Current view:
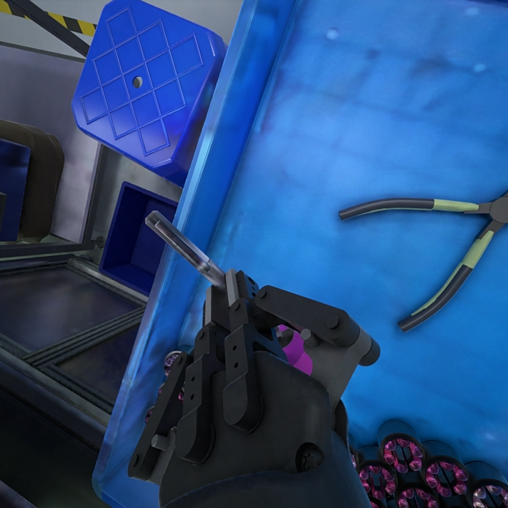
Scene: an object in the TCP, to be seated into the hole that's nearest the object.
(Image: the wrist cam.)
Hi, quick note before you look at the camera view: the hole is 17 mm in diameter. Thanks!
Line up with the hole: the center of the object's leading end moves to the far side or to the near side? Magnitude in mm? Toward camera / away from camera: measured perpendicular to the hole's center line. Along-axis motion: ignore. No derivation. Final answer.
Near side, 2.0 mm
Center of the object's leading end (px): [282, 336]
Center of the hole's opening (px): [284, 338]
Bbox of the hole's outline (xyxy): [276, 329, 293, 348]
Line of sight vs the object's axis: 57 deg
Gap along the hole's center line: 1.3 mm
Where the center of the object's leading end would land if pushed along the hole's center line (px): [283, 337]
